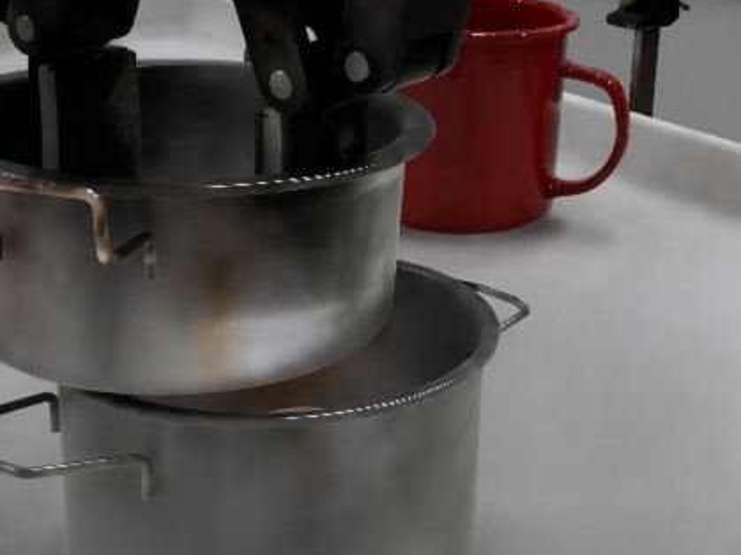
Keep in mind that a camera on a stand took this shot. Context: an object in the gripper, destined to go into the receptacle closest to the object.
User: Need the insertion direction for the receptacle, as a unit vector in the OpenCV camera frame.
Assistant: [-0.08, 0.95, 0.31]

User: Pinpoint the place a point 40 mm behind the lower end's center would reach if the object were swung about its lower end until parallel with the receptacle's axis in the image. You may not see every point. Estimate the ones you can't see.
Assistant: (183, 137)

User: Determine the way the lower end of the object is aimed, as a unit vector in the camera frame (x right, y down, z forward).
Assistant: [-0.08, 0.95, 0.30]

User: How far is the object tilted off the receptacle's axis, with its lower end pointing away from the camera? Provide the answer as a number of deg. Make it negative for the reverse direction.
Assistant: 0

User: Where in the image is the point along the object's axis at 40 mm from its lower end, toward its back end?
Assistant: (185, 137)

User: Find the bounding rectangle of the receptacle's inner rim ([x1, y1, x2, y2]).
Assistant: [57, 250, 484, 411]

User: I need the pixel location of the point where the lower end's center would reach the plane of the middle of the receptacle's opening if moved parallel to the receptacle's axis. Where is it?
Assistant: (187, 324)

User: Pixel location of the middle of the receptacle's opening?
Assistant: (277, 321)

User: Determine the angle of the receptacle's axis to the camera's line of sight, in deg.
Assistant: 67°
